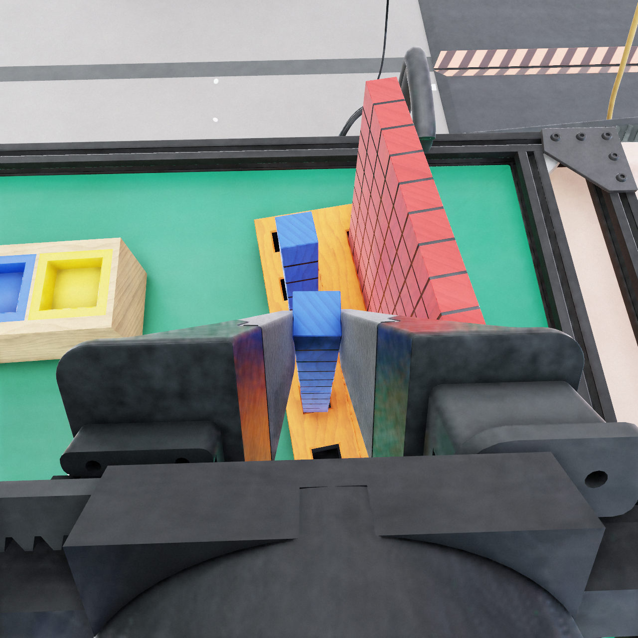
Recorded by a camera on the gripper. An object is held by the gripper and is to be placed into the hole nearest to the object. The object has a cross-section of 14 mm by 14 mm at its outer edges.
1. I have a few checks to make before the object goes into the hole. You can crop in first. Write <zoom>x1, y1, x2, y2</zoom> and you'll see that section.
<zoom>280, 360, 380, 460</zoom>
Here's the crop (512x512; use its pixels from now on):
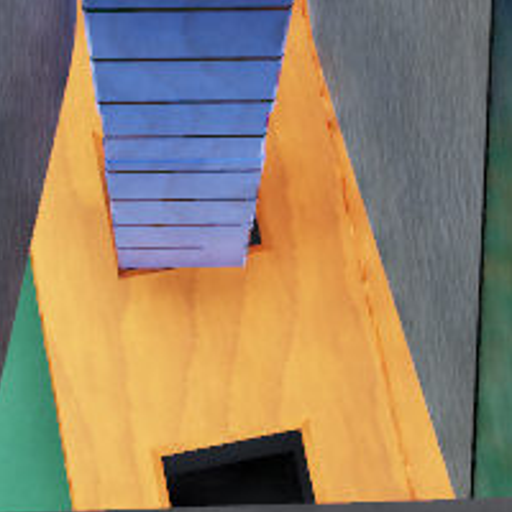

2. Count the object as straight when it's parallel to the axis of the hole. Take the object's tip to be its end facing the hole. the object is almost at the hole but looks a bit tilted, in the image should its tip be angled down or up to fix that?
its tip should be angled down.

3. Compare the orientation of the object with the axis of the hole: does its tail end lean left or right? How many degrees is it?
right, 1°

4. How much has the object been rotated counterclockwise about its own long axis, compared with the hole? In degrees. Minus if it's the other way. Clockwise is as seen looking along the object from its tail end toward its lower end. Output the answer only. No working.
-10

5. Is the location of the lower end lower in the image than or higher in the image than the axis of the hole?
lower

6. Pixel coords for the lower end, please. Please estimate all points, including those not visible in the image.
(181, 205)

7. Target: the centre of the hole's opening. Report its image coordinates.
(181, 188)

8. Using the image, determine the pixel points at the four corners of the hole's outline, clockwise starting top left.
(97, 132), (238, 105), (267, 245), (123, 274)

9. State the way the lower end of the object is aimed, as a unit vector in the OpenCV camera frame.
[-0.01, 0.35, 0.94]

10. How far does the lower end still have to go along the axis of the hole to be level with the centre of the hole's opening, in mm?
Unclear when looking along the axis: probably 0 to 7 mm. A side view would settle it.

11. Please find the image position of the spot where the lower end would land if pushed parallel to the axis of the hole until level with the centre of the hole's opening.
(181, 206)
